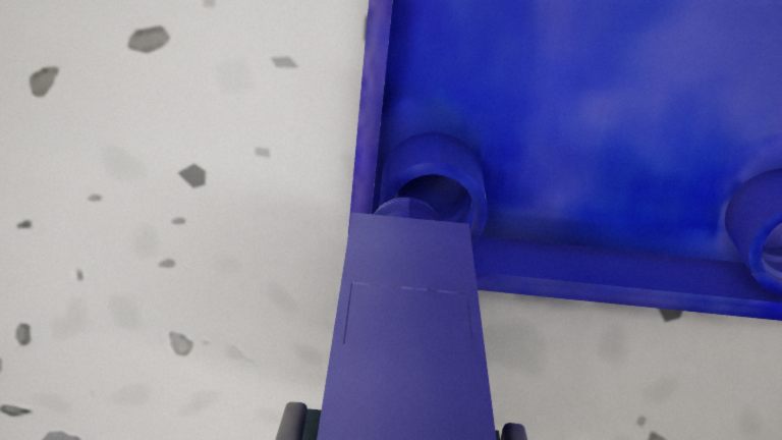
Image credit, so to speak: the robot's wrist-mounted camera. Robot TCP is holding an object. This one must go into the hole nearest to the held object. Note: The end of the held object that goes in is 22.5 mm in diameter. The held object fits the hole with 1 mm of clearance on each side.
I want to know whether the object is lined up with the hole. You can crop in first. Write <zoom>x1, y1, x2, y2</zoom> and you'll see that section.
<zoom>280, 40, 620, 380</zoom>
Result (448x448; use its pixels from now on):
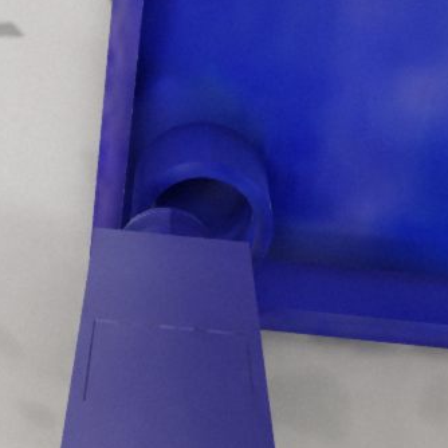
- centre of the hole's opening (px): (201, 227)
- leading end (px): (165, 250)
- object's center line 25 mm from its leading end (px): (164, 302)
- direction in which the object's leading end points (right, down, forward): [0.02, -0.41, 0.91]
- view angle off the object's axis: 25°
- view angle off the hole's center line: 26°
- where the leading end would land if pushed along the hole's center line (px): (166, 217)
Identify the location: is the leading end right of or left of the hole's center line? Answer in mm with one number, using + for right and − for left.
-7.9
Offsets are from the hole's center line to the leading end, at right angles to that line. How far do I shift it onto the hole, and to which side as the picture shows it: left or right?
7.9 mm to the right
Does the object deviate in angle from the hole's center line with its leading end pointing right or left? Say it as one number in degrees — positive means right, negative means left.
0
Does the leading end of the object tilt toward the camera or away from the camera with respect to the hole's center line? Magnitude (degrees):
2° away
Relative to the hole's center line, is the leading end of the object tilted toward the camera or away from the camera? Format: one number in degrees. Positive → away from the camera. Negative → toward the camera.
2
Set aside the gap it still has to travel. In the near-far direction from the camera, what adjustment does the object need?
Move it farther from the camera.
